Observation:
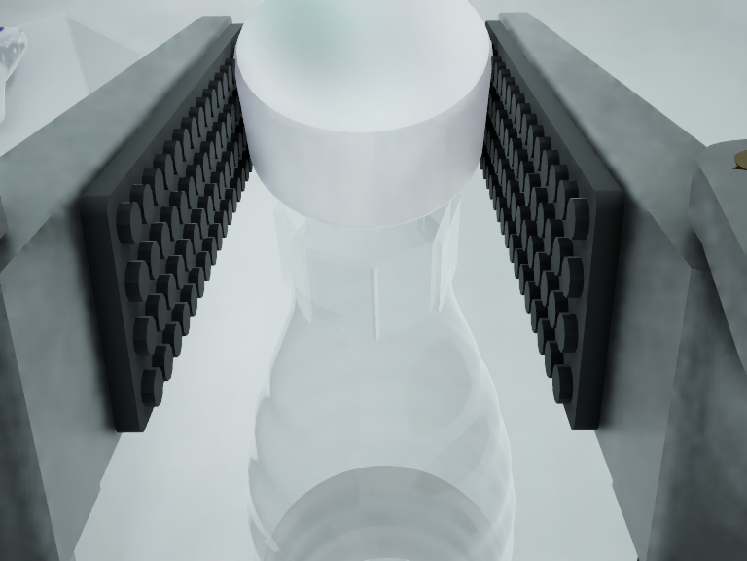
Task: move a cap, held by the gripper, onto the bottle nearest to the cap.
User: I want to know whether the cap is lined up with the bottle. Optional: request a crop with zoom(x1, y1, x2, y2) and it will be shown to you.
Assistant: zoom(150, 0, 600, 450)
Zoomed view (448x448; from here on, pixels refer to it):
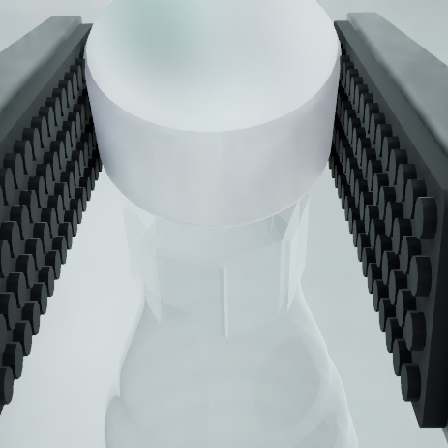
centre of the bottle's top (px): (215, 202)
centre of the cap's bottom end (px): (215, 145)
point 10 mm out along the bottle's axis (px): (214, 149)
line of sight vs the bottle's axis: 48°
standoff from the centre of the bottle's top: 8.6 mm
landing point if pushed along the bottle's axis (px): (216, 190)
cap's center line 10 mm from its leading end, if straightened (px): (213, 87)

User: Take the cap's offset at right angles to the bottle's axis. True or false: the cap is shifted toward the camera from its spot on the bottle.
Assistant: False

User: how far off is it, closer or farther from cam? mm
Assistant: farther, 2.7 mm

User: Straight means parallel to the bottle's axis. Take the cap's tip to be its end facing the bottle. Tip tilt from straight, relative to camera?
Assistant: 7° away from the camera.

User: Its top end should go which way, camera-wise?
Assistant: Away from the camera.
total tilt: 7°
